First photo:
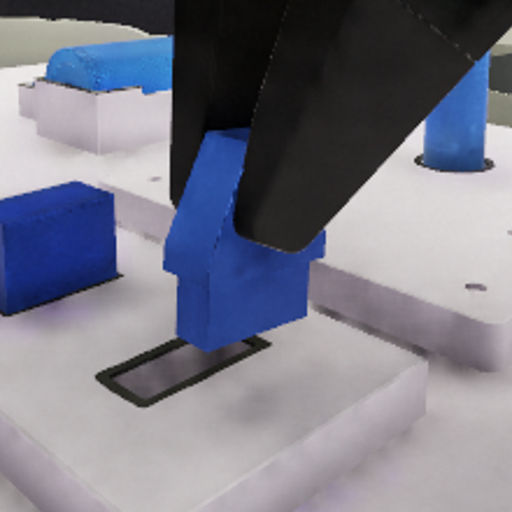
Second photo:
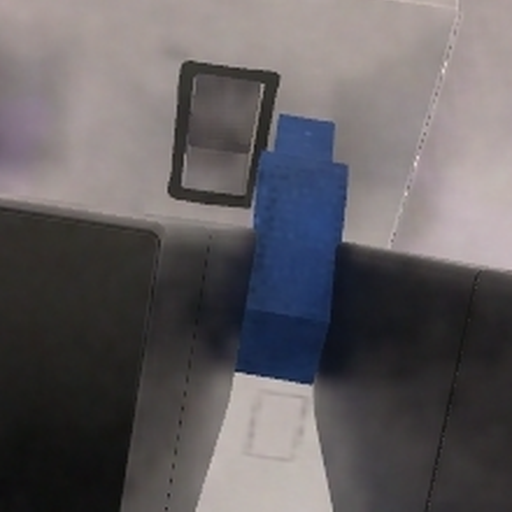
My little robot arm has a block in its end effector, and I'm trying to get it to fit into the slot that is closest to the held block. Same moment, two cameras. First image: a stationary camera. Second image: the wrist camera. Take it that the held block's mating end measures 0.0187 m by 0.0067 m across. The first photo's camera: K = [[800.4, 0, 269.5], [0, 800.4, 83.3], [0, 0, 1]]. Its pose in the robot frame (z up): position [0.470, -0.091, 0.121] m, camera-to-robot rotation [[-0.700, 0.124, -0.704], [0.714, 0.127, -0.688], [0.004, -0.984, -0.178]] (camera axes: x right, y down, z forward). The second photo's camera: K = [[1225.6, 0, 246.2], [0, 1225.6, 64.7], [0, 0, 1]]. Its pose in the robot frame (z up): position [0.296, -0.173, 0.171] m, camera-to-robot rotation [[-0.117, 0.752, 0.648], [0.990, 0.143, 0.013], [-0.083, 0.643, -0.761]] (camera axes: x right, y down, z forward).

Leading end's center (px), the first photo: (243, 325)
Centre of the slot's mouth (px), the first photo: (185, 359)
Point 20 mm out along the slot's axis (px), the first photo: (183, 226)
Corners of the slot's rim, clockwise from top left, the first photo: (106, 376), (219, 325), (258, 344), (144, 401)
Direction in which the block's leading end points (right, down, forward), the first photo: [-0.05, 0.99, 0.11]
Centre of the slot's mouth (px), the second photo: (220, 139)
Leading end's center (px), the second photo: (294, 178)
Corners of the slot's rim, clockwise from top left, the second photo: (194, 71), (265, 82), (245, 201), (179, 191)
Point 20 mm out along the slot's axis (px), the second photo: (203, 262)
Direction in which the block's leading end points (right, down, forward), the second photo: [0.08, -0.58, 0.81]
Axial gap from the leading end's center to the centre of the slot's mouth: 7.6 mm
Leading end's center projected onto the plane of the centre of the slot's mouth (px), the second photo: (297, 134)
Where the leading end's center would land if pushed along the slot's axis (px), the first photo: (243, 377)
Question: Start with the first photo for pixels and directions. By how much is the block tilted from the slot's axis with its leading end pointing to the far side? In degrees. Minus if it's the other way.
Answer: -3.7
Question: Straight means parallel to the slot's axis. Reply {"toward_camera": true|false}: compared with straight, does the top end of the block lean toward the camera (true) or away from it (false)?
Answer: {"toward_camera": false}
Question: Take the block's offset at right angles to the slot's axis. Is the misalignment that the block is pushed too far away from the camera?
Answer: No
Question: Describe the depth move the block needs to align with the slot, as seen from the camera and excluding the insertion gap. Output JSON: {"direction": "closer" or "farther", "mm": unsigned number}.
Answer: {"direction": "farther", "mm": 5.2}
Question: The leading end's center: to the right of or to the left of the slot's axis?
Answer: Right
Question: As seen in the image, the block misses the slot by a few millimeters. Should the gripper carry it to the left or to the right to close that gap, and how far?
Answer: To the left, 8.1 mm
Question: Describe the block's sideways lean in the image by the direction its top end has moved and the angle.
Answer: Right, 3.1°
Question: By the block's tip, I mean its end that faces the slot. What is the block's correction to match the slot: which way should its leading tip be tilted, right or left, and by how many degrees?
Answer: Right, 3.1 degrees
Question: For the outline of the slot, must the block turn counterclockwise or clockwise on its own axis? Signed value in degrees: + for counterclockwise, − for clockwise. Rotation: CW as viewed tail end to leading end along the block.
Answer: 0.6
